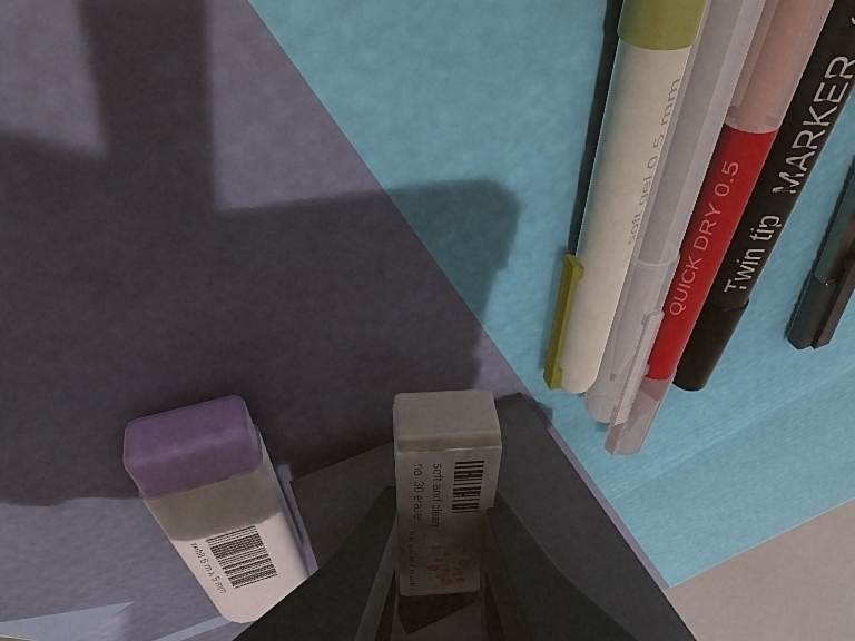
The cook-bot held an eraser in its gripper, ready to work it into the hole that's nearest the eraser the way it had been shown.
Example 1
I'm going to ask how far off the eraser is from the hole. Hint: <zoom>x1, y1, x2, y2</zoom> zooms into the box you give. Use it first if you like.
<zoom>280, 281, 640, 641</zoom>
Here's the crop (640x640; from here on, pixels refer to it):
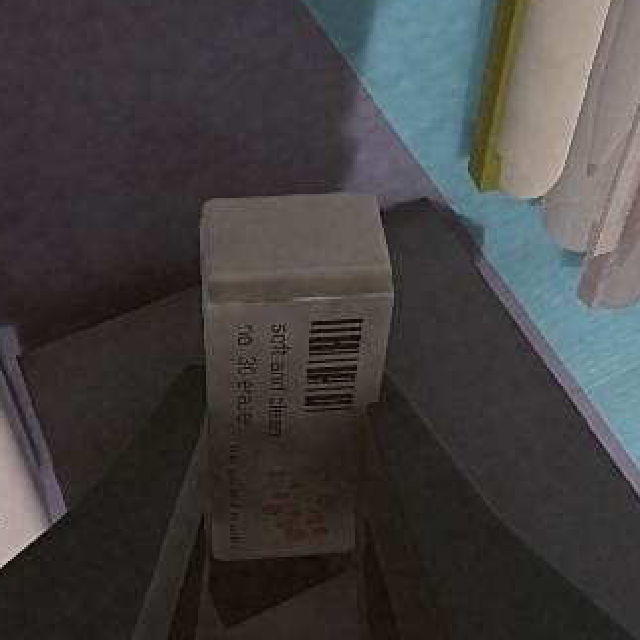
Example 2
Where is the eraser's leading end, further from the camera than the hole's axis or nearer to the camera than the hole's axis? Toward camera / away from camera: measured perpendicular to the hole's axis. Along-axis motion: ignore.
further
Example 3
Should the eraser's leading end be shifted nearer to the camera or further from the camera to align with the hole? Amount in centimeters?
nearer, 0.16 cm
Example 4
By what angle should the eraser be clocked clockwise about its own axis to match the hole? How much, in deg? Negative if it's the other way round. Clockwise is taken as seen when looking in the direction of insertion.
-20
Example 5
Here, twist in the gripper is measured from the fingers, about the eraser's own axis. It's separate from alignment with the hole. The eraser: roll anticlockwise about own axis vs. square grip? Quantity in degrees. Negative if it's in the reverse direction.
6
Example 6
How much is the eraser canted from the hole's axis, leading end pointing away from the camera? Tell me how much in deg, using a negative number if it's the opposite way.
-5
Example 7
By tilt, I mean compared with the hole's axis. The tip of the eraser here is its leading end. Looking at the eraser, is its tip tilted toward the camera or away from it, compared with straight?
toward
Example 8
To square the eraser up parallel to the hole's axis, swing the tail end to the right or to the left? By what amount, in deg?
0°
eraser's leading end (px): (280, 519)
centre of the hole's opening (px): (278, 537)
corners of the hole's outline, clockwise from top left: (179, 520), (326, 453), (379, 554), (224, 631)
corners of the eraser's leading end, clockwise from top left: (212, 485), (341, 476), (352, 554), (215, 564)
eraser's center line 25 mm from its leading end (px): (286, 400)
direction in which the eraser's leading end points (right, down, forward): [-0.01, 0.76, 0.65]
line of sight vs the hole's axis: 20°
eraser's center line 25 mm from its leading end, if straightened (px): (283, 421)
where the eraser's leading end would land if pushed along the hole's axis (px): (280, 524)
